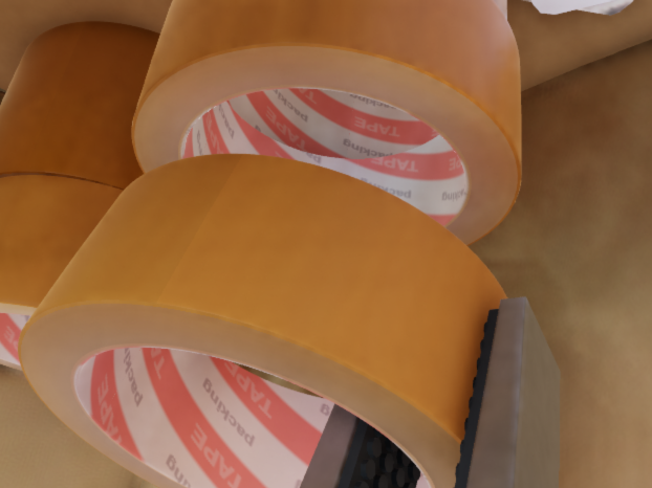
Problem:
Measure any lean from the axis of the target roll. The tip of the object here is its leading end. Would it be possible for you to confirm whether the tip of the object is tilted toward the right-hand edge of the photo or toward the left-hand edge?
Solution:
It is tilted toward the right-hand edge.
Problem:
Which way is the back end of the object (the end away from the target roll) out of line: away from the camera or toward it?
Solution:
Toward it
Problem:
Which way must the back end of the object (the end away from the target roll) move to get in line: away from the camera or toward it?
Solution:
Away from the camera
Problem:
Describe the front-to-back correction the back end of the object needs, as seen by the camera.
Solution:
Leaning away from the camera
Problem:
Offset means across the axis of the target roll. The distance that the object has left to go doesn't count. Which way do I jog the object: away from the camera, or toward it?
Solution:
away
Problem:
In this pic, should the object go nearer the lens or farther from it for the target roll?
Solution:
Farther
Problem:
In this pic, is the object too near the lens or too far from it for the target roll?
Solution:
Too near
